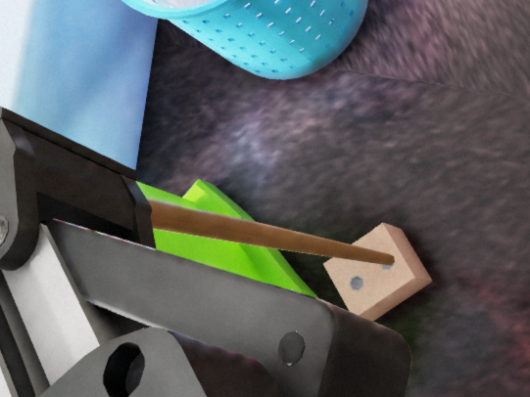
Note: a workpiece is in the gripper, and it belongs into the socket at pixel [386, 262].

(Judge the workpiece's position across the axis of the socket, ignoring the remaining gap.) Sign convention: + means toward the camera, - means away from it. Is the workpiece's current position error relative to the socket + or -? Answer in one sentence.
The error is +.

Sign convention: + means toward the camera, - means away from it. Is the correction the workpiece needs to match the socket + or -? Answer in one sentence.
The correction is -.

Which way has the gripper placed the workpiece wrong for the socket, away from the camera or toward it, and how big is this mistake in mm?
Toward the camera, 8.3 mm.
